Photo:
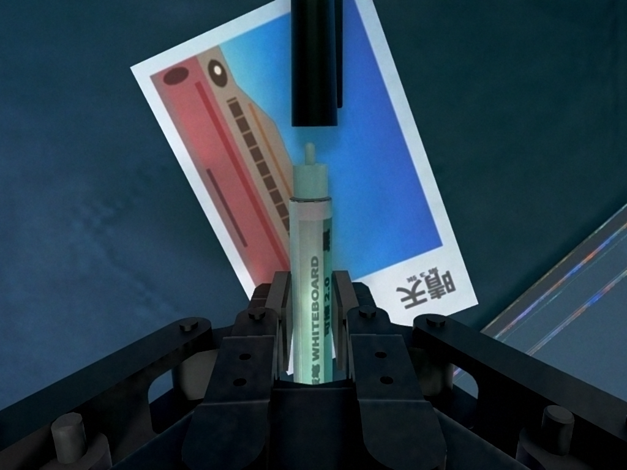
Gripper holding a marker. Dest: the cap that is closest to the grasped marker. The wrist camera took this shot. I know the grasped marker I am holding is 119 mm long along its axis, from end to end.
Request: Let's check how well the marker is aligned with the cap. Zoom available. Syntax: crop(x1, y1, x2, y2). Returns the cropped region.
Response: crop(220, 70, 410, 260)
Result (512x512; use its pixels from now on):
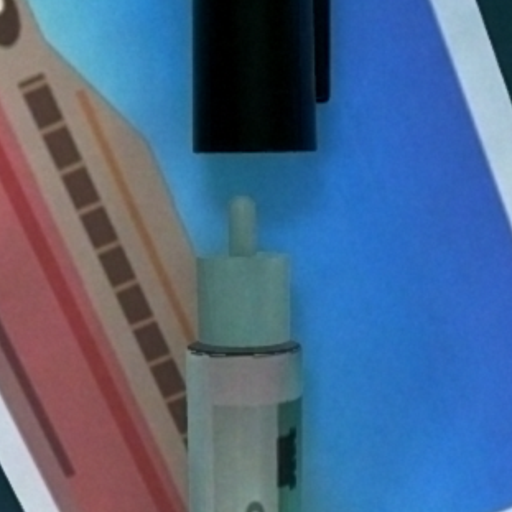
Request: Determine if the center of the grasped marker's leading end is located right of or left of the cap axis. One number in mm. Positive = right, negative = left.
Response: -1.8
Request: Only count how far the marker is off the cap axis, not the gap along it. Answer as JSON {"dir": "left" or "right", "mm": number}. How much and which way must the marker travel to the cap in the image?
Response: {"dir": "right", "mm": 1.8}
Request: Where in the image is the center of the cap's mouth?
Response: (255, 152)
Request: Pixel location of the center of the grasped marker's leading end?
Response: (242, 195)
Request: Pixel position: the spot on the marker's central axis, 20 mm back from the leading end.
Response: (244, 345)
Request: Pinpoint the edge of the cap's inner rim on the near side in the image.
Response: (255, 152)
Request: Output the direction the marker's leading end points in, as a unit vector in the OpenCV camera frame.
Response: [-0.01, -0.97, -0.25]
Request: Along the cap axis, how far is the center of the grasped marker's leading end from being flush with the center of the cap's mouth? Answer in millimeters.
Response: 5.4 mm
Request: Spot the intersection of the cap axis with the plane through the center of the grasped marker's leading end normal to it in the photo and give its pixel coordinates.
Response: (255, 194)
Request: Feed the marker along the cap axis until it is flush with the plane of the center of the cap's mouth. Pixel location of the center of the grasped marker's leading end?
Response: (241, 153)
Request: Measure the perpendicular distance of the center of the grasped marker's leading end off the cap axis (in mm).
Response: 1.8
